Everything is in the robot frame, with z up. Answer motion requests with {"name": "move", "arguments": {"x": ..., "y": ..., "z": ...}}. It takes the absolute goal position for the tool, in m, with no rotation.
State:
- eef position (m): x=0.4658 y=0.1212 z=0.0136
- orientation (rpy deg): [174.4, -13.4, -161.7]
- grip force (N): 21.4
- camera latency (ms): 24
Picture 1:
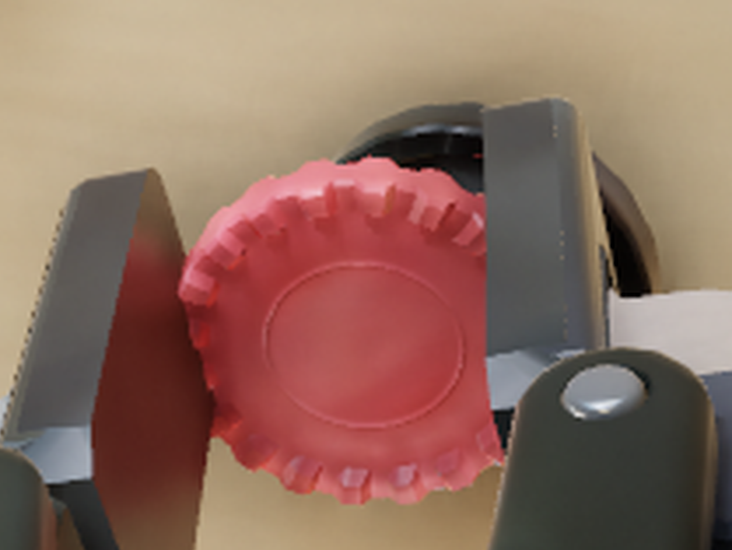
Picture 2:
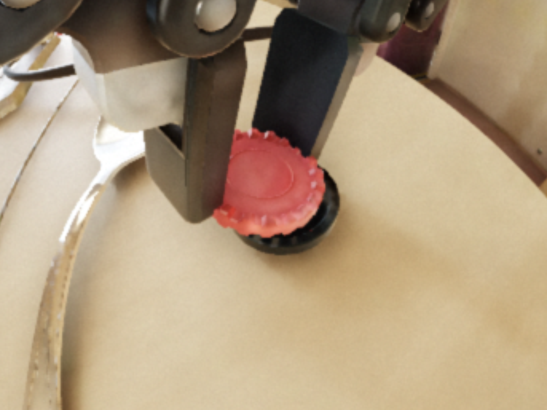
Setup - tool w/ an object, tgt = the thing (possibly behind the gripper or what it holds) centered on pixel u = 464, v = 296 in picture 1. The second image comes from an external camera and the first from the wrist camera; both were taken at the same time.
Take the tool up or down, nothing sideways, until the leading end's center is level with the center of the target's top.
{"name": "move", "arguments": {"x": 0.4658, "y": 0.1212, "z": 0.0061}}
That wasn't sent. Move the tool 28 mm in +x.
{"name": "move", "arguments": {"x": 0.4938, "y": 0.1212, "z": 0.0136}}
